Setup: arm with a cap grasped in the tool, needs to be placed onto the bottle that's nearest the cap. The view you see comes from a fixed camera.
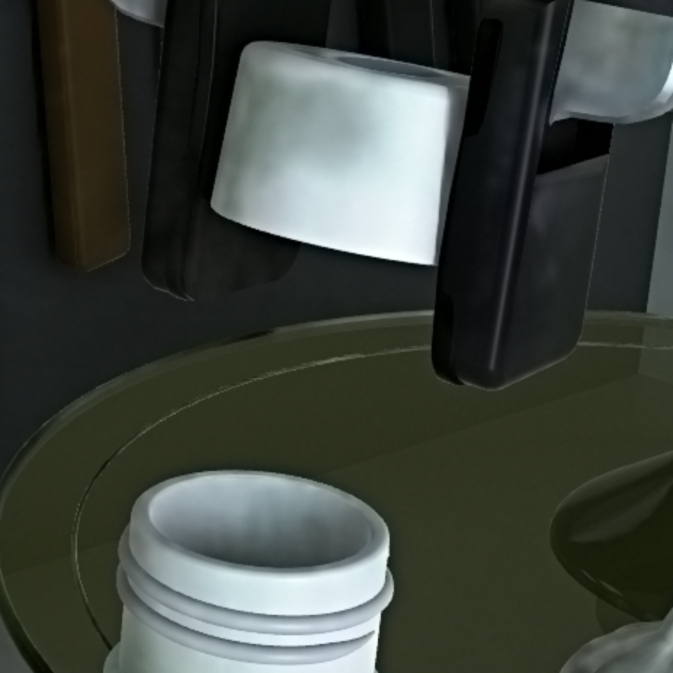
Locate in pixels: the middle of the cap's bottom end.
(357, 233)
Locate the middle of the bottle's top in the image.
(260, 517)
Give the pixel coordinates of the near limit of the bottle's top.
(253, 572)
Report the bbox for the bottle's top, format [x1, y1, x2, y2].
[130, 467, 388, 573]
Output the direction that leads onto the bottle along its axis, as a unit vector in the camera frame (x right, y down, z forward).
[-0.08, 0.96, 0.27]
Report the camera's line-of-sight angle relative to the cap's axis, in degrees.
83 degrees
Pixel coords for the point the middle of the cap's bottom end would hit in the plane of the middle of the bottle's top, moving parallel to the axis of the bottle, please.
(331, 485)
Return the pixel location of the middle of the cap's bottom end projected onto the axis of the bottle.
(285, 256)
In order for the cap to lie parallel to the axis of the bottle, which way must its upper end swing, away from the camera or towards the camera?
towards
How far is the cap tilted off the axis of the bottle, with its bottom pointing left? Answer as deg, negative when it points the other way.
5
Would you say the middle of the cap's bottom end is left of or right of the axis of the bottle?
right
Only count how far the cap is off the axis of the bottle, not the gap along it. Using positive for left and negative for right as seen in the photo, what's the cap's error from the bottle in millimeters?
-6.8 mm
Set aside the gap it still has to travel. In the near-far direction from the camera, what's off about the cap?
It's too far from the camera.
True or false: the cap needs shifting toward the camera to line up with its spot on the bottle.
True
